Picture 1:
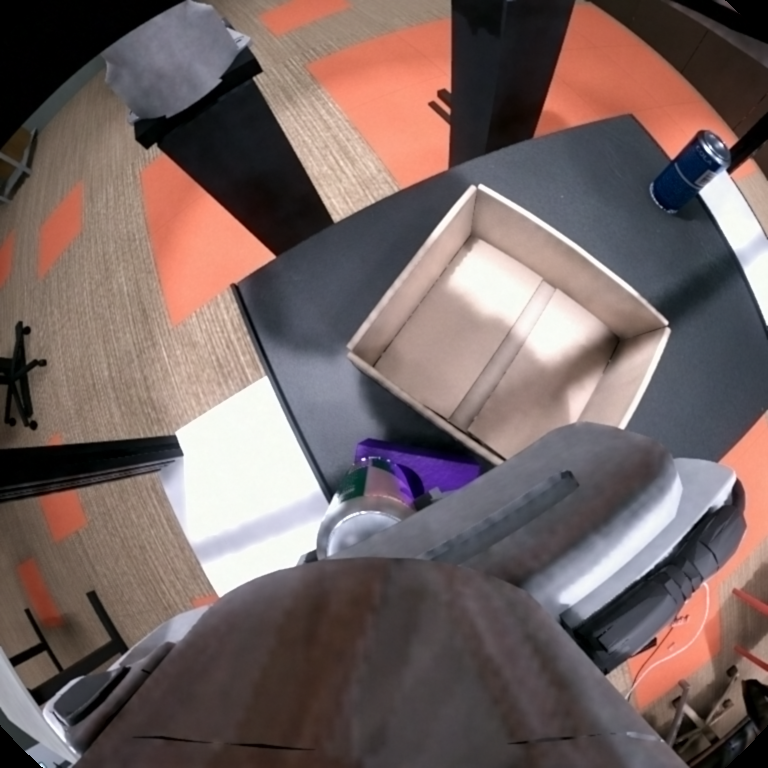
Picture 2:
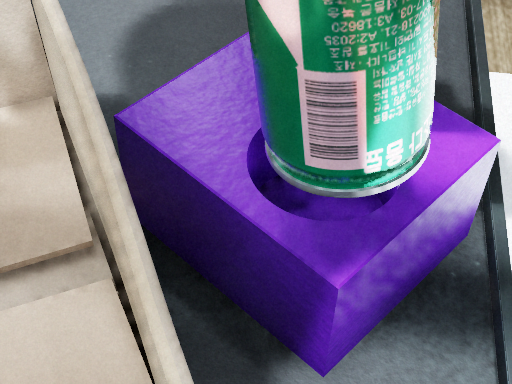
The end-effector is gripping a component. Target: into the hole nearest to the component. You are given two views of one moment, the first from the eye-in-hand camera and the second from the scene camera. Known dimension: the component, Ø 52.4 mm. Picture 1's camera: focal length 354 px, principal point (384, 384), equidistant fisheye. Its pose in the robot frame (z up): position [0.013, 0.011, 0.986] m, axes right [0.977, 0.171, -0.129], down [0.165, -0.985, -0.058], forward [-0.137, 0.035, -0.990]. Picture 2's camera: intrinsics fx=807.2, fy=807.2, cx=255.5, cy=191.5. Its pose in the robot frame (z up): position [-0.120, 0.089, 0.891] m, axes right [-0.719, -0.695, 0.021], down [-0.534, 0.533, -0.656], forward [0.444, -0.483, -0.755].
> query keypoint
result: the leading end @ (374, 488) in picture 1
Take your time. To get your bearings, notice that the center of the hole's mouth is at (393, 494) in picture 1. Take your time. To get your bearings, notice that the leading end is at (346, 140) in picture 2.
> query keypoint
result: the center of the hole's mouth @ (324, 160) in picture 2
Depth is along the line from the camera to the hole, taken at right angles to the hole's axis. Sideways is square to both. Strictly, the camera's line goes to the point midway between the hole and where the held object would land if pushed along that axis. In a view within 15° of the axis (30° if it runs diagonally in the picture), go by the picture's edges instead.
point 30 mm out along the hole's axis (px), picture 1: (389, 503)
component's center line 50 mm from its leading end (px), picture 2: (341, 3)
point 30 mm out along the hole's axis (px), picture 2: (332, 97)
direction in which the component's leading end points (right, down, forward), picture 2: [0.10, 0.71, 0.70]
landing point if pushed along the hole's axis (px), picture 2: (338, 195)
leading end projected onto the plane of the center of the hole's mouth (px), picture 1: (379, 481)
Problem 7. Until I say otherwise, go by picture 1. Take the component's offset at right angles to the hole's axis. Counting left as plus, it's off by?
16.1 mm
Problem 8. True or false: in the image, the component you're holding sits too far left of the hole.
True
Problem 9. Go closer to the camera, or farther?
Farther.
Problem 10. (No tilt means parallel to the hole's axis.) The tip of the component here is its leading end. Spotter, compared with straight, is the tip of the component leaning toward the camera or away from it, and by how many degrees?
Away from the camera, 4°
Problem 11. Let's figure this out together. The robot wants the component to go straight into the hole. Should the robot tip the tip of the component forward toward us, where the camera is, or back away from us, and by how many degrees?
Forward toward us, 4 degrees.
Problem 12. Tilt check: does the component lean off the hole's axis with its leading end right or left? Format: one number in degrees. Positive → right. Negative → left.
-7
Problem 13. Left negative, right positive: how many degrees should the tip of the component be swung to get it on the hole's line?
7°
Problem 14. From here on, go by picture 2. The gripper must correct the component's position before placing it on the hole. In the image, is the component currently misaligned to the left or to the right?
To the right
